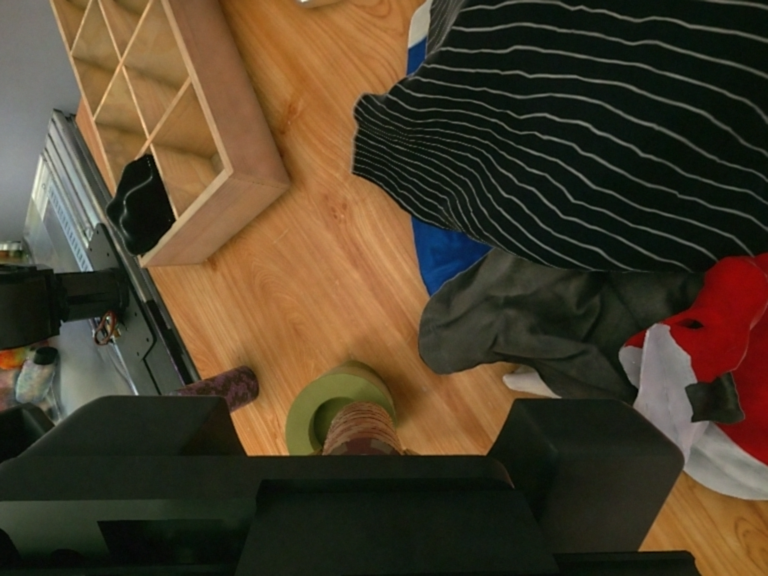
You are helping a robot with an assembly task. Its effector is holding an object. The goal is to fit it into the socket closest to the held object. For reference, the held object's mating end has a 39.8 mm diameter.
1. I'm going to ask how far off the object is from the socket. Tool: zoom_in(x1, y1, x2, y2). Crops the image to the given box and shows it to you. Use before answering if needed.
zoom_in(310, 340, 480, 510)
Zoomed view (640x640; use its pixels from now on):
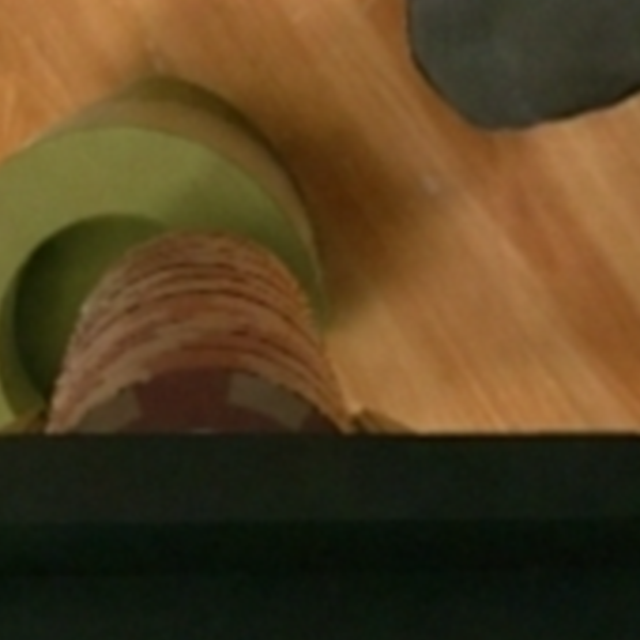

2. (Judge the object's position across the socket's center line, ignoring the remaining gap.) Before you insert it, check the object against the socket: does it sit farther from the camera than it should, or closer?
Closer

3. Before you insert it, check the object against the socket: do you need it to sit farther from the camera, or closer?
Farther

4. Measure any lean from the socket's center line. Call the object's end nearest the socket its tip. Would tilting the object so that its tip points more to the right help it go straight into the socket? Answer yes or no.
yes

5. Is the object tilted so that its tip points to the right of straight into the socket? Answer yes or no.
no

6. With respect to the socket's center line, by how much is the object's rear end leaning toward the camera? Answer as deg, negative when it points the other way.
2
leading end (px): (195, 356)
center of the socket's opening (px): (115, 340)
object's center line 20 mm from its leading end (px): (196, 403)
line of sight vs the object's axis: 17°
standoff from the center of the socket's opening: 9 mm
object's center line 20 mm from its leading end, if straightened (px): (185, 405)
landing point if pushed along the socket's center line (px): (199, 337)
